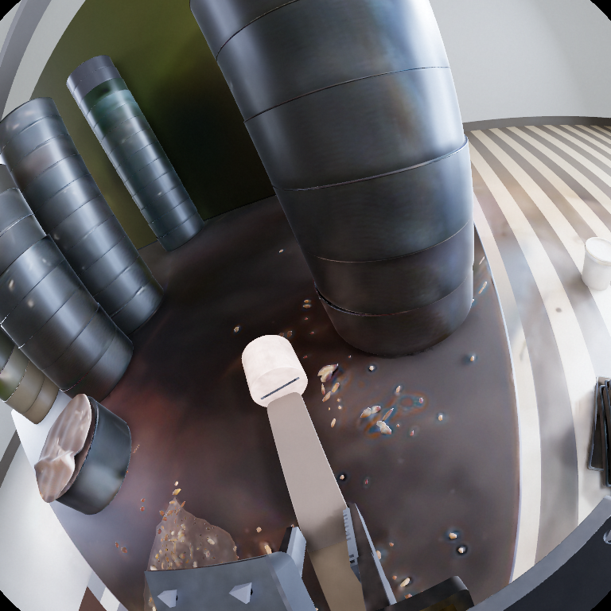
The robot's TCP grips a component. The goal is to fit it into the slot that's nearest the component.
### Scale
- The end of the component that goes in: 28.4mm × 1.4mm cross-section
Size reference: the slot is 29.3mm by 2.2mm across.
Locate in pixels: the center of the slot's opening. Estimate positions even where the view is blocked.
(279, 388)
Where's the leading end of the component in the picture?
(282, 396)
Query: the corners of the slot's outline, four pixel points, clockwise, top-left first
(263, 396), (295, 378), (296, 380), (264, 398)
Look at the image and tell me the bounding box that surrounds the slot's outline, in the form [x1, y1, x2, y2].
[263, 378, 296, 398]
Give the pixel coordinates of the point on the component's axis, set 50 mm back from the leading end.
(300, 452)
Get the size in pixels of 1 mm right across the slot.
1.3
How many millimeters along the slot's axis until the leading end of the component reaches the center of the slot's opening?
9 mm
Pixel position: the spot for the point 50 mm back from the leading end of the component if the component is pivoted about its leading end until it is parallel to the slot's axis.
(304, 451)
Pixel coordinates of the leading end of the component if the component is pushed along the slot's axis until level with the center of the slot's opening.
(278, 388)
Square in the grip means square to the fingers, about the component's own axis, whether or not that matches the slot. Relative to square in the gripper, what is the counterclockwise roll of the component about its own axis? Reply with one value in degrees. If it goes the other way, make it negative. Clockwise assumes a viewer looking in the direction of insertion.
-1
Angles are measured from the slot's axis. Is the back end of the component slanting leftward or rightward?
It slants leftward.
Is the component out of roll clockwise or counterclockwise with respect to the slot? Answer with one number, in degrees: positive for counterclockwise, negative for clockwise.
-6
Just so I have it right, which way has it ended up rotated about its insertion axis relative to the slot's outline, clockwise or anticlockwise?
Clockwise
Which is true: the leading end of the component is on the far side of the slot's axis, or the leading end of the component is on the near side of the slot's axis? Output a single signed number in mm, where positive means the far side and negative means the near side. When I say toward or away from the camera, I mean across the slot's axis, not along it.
0
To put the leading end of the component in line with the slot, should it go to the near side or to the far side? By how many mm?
0 mm
